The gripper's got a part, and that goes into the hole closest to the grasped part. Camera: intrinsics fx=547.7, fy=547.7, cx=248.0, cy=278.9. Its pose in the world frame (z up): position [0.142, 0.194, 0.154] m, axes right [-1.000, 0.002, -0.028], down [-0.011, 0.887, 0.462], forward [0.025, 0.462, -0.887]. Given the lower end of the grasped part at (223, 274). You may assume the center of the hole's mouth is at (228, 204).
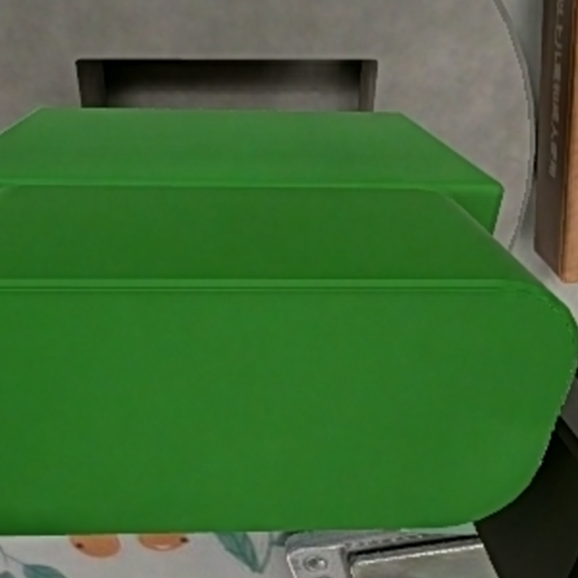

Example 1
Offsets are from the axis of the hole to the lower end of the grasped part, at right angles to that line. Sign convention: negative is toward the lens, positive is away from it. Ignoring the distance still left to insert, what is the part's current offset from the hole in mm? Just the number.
3.6

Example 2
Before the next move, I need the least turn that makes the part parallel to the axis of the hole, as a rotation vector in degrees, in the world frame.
[1, 4, 0]

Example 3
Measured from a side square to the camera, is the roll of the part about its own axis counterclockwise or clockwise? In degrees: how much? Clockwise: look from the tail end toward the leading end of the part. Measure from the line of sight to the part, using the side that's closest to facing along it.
0°

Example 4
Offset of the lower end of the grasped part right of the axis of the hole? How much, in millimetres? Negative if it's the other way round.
1.3

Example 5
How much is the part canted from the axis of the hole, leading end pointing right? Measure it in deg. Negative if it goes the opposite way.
-4

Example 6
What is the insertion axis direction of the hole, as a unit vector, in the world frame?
[0.00, 0.00, -1.00]

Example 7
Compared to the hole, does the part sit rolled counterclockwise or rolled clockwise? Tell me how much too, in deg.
clockwise, 1°

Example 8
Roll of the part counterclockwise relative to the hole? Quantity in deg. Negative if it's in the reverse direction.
-1

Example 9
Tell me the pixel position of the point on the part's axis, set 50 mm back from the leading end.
(222, 477)

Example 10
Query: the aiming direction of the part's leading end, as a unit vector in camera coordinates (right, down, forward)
[-0.04, -0.47, 0.88]

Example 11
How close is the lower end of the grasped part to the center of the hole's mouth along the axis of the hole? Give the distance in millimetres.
29.6 mm

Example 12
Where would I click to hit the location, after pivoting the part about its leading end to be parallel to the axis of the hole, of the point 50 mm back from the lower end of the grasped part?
(193, 474)

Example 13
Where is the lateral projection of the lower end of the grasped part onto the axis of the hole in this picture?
(219, 257)

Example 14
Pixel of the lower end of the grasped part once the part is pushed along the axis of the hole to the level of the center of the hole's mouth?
(231, 219)

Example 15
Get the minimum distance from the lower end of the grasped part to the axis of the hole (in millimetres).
3.8 mm
